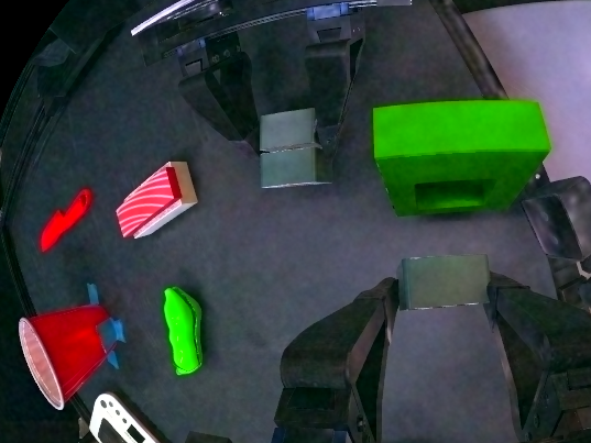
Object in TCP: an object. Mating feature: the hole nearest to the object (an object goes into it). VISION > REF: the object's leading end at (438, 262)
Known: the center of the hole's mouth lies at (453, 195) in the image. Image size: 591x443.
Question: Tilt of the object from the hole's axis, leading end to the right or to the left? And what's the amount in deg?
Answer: Left, 1°
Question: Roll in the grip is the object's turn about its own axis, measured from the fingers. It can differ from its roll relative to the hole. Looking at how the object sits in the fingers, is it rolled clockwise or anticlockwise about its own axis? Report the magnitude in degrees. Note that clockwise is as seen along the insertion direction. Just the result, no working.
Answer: Clockwise, 10°
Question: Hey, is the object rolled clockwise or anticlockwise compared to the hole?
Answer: Clockwise
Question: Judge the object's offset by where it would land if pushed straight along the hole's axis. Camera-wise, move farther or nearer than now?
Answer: Farther
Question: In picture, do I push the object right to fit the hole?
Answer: Yes
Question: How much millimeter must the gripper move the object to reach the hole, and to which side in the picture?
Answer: 10.7 mm to the right
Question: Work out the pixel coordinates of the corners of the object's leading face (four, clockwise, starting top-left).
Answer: (402, 257), (489, 252), (464, 265), (395, 270)
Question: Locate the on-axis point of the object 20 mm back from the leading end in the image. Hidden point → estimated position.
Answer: (442, 304)
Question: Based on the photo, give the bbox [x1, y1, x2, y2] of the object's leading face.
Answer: [395, 252, 489, 270]
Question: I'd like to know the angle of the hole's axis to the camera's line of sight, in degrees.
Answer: 70°
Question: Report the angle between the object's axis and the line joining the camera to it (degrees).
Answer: 82°
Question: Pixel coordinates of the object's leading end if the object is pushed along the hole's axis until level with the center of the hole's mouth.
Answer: (431, 195)
